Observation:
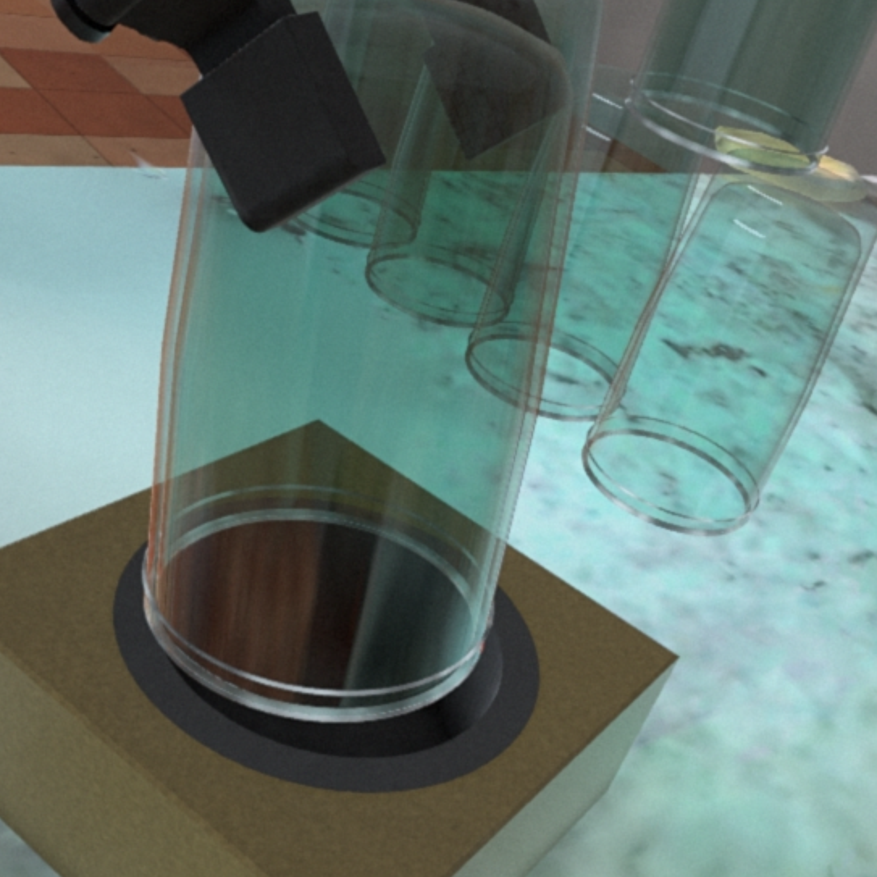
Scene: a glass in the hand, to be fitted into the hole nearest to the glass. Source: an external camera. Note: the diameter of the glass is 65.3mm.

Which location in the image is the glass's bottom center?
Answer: (317, 607)

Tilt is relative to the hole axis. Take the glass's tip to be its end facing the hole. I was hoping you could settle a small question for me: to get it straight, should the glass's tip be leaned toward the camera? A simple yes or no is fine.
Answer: No

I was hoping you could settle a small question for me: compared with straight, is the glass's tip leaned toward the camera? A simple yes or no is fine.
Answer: Yes

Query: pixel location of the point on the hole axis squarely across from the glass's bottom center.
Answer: (345, 585)

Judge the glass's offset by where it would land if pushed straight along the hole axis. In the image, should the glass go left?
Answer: No

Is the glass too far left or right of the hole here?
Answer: left

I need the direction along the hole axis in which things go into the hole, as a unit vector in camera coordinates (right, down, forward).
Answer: [-0.25, 0.75, 0.62]

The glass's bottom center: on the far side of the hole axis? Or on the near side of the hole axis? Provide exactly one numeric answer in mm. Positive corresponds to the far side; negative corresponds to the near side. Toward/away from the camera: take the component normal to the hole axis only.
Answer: -8.7

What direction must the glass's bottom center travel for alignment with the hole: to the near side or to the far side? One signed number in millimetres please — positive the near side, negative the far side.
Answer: -8.7

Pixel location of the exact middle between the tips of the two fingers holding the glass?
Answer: (424, 136)

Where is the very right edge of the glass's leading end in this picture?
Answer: (483, 640)

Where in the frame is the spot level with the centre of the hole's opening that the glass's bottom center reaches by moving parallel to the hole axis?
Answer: (307, 647)

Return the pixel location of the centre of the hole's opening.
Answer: (334, 625)

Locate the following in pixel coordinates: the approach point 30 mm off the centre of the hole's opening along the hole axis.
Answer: (366, 506)
